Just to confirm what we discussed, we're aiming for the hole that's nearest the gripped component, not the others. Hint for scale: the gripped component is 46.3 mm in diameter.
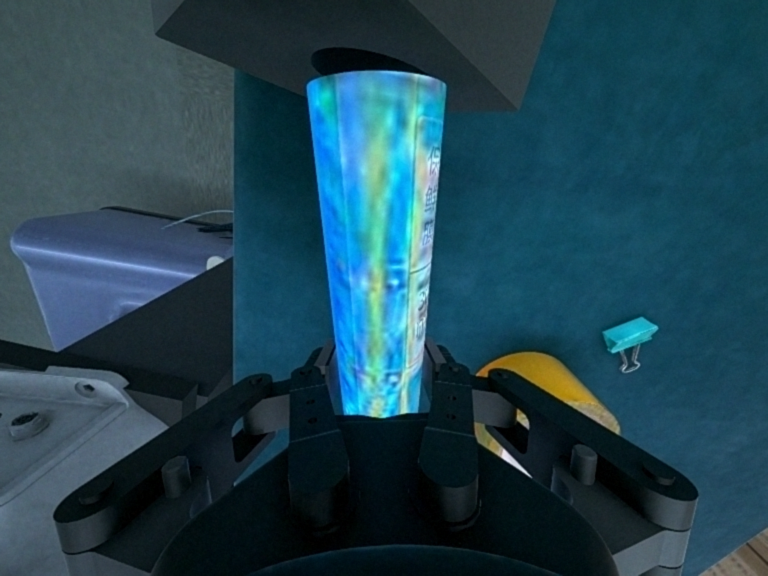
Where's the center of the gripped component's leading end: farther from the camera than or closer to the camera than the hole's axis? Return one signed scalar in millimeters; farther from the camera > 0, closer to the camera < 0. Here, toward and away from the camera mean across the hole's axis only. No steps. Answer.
-9.1
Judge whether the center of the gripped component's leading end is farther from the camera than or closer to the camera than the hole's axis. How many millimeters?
9.1 mm closer
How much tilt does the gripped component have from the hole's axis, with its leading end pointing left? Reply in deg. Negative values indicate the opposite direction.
12
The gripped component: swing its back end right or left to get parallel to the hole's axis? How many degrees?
12° left
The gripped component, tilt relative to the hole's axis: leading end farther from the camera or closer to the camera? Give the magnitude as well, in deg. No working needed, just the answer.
3° closer
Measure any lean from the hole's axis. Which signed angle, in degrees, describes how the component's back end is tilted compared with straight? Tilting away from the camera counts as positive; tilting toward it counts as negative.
+3°
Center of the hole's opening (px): (377, 81)
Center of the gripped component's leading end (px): (376, 88)
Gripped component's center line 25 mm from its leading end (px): (377, 169)
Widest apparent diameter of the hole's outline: 136 px
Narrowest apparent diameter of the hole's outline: 45 px
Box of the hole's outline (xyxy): [310, 47, 441, 104]
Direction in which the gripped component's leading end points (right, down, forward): [0.00, -0.89, -0.46]
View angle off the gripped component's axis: 80°
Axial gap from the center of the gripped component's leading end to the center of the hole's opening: 4.4 mm
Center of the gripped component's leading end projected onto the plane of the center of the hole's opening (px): (379, 72)
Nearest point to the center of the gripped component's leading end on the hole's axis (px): (375, 95)
